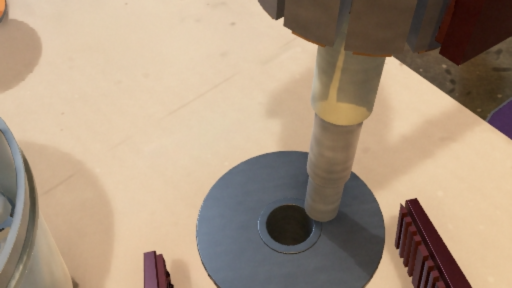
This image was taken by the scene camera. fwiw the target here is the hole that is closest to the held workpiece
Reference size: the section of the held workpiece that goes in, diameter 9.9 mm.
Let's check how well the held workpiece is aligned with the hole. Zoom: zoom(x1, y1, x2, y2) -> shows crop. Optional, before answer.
zoom(220, 100, 400, 280)
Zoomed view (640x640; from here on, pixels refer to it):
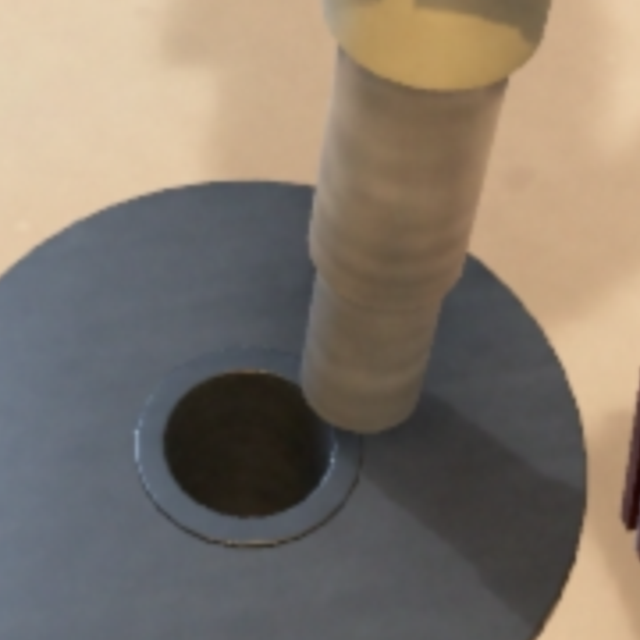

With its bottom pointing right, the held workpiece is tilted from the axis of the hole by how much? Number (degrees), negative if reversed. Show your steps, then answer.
Bottom at (359, 388)
30 mm back along its center line: (405, 153)
If it were straight, that would be at (377, 168)
The difference has a component of 27.3 px right
At about 13.97 px/mm, that's 27.3 / 13.97 = 2.0 mm
Its top leans asin(2.0 / 30) = 4° that way, so its bottom points left
Answer: -4

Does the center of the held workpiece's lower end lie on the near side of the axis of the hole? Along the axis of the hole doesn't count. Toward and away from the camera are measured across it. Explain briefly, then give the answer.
Bottom at (359, 388), hole at (248, 442)
Gap along the axis ≈ 1.5 mm
Pushed straight in, it lands at (358, 397)
Its miss has a component of 51.0 px to the far side
Scale that way ≈ 10.44 px/mm
Offset = 51.0 / 10.44 = 4.9 mm
Answer: No

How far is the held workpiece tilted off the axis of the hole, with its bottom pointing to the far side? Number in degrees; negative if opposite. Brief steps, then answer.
If it were straight, the held workpiece would be seen about 32° from end-on
It's seen about 35° from end-on
Its top leans 35 - 32 = 3° to the far side, so its bottom points to the near side
Answer: -3

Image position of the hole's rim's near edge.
(243, 517)

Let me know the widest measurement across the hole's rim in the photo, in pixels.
167 px

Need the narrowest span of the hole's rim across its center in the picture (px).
144 px

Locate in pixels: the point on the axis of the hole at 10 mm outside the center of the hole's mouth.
(248, 378)

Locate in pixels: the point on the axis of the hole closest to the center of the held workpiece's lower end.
(248, 433)
